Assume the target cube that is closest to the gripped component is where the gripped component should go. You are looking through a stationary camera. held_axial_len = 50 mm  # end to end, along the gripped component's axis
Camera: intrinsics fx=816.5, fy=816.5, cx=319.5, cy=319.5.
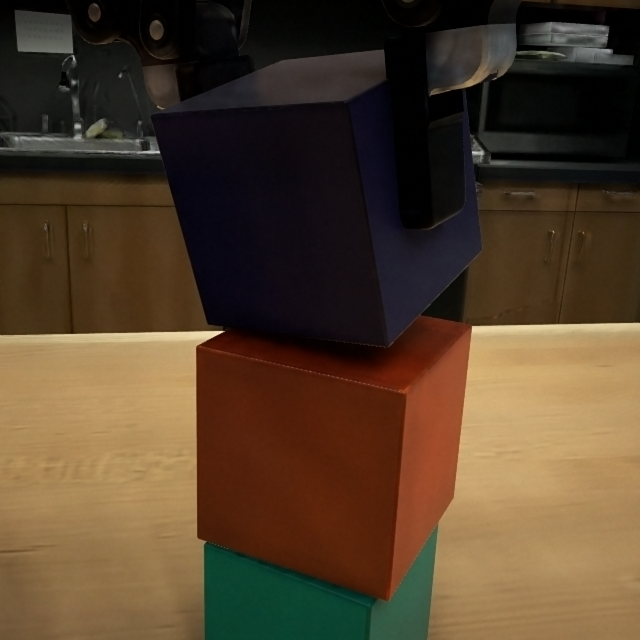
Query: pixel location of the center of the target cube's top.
(342, 333)
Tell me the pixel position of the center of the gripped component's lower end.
(348, 287)
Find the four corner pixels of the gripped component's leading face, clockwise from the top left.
(206, 325), (318, 243), (483, 251), (388, 349)
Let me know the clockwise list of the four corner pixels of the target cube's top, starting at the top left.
(192, 345), (296, 291), (474, 323), (406, 392)
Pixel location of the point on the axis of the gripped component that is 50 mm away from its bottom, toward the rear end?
(307, 77)
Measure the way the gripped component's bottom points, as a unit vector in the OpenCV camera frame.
[0.19, 0.88, 0.43]
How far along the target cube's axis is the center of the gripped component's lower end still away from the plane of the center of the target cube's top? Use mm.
9.4 mm
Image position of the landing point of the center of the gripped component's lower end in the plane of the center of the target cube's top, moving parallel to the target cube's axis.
(345, 324)
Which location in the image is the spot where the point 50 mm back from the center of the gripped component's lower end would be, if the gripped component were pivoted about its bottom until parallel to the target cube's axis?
(360, 70)
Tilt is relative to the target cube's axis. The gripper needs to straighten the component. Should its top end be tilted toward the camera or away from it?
away
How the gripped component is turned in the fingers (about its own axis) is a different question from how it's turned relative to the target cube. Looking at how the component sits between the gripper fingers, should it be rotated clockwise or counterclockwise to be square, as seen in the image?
Counterclockwise
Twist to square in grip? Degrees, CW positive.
-2°
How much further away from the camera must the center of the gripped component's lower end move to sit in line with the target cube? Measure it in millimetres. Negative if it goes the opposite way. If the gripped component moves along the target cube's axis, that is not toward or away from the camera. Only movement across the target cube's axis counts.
-6.9
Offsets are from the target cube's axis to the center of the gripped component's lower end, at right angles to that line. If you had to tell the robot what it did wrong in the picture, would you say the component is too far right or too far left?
I'd say it's too far right.
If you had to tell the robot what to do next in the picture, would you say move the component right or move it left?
I'd say move it left.
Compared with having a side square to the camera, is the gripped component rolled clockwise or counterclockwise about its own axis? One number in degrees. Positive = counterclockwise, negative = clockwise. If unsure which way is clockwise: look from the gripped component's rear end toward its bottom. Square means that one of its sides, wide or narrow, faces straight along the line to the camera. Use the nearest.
-35
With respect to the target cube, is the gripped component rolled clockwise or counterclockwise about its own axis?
clockwise
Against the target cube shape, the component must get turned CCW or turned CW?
CCW
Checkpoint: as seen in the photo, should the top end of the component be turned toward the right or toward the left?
right
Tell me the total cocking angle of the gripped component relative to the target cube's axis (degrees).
15°
